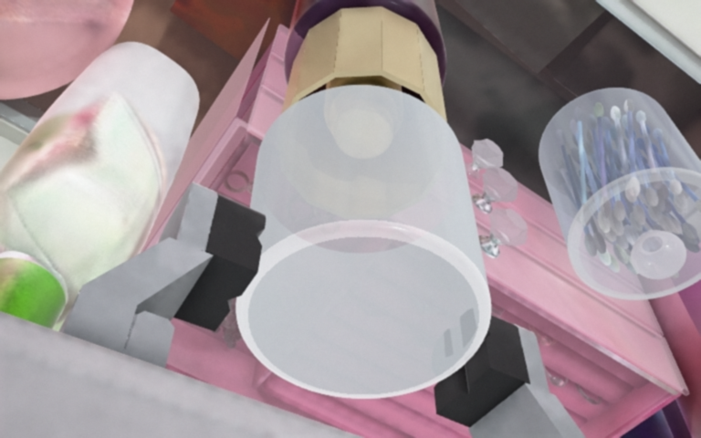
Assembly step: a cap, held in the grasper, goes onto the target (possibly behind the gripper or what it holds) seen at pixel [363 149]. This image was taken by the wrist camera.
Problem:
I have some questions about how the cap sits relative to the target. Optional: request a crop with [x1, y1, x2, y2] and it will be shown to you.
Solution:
[140, 0, 550, 410]
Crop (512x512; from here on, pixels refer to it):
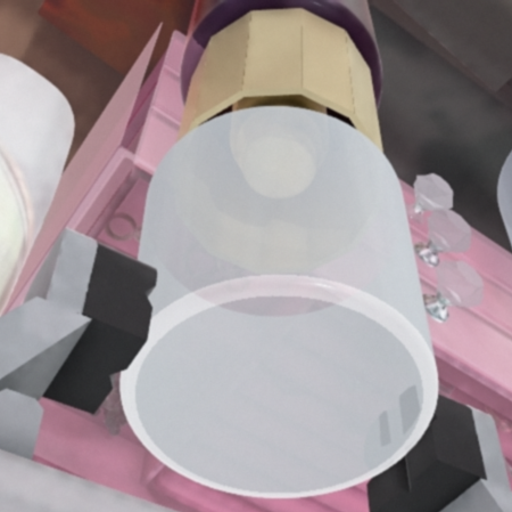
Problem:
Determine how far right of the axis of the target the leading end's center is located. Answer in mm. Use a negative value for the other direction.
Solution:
-0.5
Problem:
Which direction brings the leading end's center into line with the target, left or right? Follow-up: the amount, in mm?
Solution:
right, 0.5 mm
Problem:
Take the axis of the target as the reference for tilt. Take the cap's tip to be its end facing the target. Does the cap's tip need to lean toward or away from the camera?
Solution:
It needs to lean away from the camera.
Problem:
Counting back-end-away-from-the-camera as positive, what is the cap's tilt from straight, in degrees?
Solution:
5 degrees
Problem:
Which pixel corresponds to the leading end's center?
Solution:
x=274, y=219
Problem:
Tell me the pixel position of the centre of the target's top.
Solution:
x=278, y=187
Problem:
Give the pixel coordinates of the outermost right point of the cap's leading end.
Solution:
x=403, y=222
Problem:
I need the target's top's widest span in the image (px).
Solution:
214 px
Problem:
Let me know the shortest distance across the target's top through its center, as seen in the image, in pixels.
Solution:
186 px
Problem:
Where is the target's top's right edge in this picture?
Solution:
x=387, y=191
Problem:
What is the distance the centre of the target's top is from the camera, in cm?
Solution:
18.3 cm
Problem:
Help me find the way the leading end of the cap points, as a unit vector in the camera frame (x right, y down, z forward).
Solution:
[0.01, -0.64, 0.77]
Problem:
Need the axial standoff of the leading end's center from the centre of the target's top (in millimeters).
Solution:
11.7 mm
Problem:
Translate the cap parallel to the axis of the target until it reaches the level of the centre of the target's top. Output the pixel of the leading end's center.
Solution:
x=275, y=189
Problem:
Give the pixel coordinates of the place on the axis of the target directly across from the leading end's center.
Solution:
x=277, y=218
